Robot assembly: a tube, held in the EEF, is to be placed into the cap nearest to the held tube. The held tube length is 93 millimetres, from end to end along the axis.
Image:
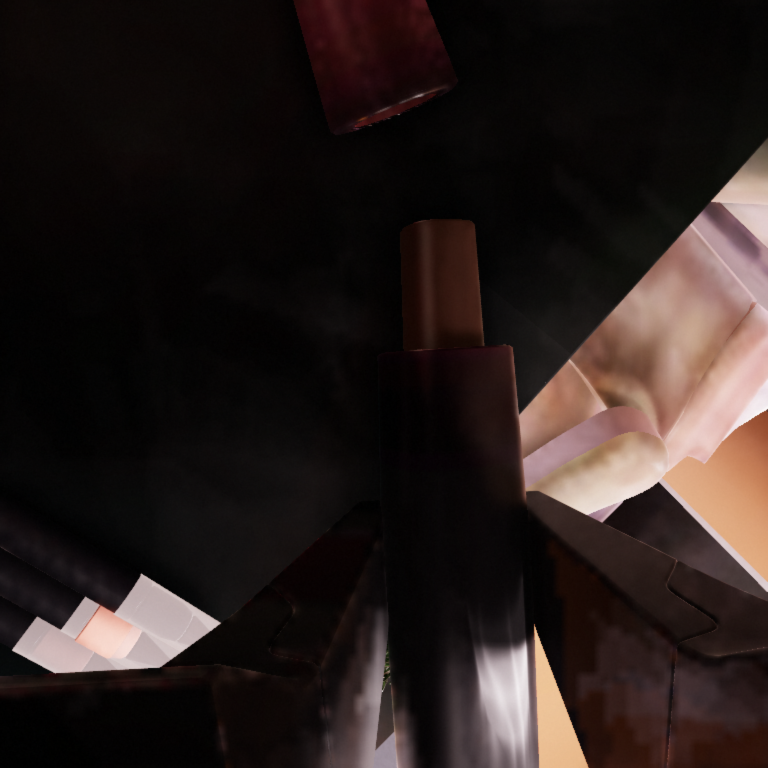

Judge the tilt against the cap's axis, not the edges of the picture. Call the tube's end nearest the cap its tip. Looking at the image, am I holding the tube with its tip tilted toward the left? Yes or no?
No

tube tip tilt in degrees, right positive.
15

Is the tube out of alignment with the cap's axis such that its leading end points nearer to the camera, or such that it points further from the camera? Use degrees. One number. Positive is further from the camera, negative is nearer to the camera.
17

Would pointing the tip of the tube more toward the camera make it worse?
No

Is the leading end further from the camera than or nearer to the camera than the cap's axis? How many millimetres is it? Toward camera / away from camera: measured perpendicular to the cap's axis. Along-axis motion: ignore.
3.3 mm further

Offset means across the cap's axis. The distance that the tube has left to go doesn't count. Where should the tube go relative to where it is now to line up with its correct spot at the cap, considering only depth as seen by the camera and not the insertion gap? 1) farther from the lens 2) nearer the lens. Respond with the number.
2

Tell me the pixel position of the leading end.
[436, 225]

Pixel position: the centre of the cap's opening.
[394, 110]

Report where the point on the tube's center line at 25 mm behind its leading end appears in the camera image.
[446, 385]

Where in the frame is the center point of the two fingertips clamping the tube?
[440, 526]

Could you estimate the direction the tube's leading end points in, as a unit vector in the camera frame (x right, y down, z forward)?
[-0.06, -1.00, -0.04]

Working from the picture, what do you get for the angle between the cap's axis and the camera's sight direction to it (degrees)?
85

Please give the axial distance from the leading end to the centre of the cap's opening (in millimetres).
17.5

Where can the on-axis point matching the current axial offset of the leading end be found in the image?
[434, 228]

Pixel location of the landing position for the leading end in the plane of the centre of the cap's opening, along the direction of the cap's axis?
[398, 111]
